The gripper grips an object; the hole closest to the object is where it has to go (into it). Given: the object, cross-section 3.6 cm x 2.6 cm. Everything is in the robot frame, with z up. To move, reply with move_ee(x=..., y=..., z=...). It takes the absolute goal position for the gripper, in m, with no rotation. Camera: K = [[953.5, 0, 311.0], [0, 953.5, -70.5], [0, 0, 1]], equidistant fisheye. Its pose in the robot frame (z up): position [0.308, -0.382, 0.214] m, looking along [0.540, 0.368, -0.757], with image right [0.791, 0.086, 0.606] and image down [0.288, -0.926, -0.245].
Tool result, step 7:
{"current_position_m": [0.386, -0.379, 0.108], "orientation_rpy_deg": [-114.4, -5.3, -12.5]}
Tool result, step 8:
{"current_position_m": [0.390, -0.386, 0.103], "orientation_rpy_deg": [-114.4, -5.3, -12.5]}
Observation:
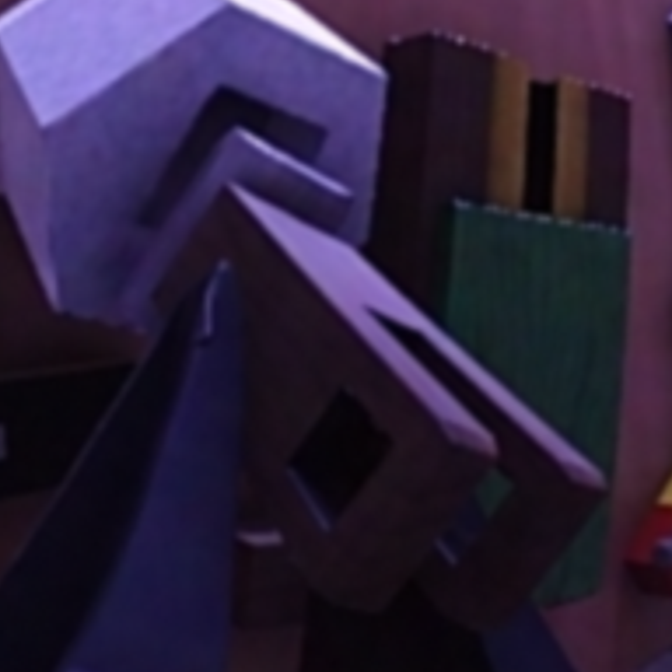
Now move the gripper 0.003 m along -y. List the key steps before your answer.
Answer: Now at [0.390, -0.386, 0.103]
Move by [0.000, -0.003, 0.000]
x: 0.390 + 0.000 = 0.390
y: -0.386 - 0.003 = -0.389
z: 0.103 + 0.000 = 0.103
So: move_ee(x=0.390, y=-0.389, z=0.103)
